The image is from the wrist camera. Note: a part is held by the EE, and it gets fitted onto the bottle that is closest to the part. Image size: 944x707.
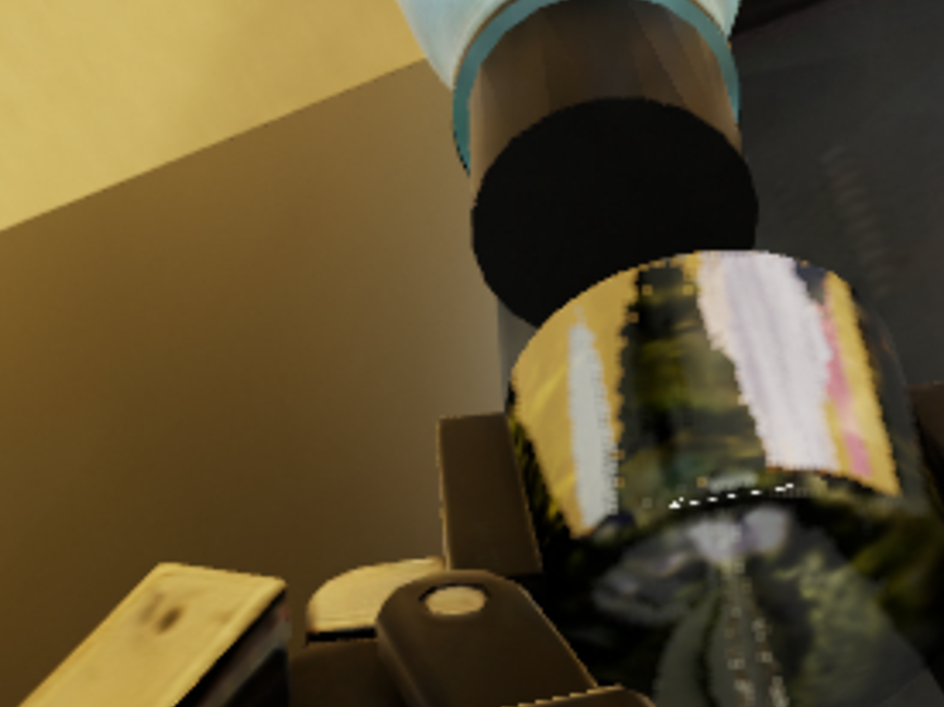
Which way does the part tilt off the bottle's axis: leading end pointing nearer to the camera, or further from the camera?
nearer
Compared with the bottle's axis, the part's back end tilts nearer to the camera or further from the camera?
further
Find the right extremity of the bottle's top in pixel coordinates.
[759, 198]
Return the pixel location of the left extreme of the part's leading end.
[508, 432]
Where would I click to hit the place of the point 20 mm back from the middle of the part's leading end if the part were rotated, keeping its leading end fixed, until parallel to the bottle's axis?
[726, 528]
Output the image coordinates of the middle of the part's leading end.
[699, 397]
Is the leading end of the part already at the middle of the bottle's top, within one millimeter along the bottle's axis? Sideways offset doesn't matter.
no
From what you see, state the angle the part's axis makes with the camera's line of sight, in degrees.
46°
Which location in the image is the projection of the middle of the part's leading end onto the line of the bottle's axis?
[645, 409]
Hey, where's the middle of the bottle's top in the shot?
[614, 227]
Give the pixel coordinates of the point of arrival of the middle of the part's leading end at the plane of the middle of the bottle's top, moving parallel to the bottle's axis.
[660, 216]
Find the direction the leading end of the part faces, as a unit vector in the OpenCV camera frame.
[-0.04, -0.72, 0.69]
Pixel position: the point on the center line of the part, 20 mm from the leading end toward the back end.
[729, 551]
